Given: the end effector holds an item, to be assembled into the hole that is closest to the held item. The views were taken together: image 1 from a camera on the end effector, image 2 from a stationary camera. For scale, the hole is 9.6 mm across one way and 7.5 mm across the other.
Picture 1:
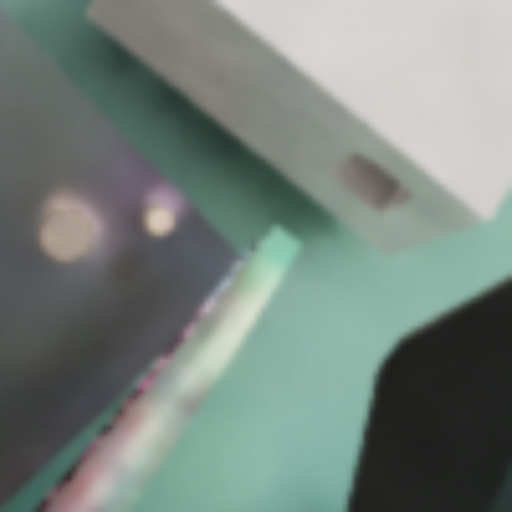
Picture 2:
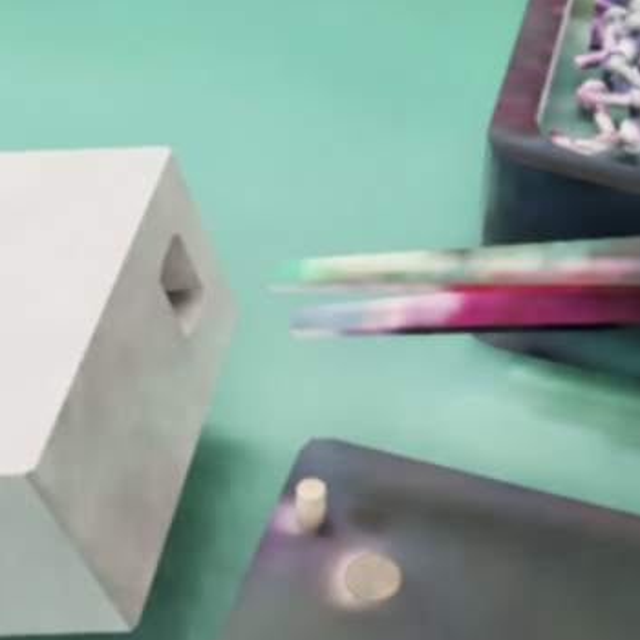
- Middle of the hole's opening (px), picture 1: x=370, y=183
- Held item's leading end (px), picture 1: x=276, y=243
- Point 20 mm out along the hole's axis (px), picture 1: x=264, y=338
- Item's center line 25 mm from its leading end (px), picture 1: x=131, y=450
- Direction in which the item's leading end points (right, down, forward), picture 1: [0.57, -0.70, 0.42]
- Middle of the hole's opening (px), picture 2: x=182, y=285
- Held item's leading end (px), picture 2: x=282, y=300
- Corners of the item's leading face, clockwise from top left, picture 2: x=272, y=260, x=297, y=314, x=291, y=338, x=266, y=284
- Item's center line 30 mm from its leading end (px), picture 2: x=574, y=284
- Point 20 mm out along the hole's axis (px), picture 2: x=370, y=278
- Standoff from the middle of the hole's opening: 12.1 mm
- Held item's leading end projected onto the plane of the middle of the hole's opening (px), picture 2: x=164, y=304
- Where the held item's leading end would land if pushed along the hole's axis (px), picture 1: x=341, y=150
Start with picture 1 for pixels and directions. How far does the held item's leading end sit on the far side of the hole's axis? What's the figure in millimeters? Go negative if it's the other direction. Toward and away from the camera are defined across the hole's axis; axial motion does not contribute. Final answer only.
-2.9
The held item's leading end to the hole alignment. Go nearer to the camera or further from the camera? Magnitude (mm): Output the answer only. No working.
Further, 2.9 mm
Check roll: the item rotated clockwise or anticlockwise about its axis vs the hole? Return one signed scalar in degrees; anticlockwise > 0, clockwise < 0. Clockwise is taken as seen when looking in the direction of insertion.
5
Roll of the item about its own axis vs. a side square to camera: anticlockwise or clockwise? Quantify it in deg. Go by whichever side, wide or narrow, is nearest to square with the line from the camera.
Hard to tell from this view: somewhere between 19 deg clockwise and 10 deg anticlockwise. A closer look or another angle would help.
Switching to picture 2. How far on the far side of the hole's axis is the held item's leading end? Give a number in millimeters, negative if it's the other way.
-4.9
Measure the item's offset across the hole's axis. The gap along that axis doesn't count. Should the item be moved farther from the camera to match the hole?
Yes
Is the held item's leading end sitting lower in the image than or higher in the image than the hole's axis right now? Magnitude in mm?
Lower, 1.9 mm
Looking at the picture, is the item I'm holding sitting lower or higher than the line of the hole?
lower
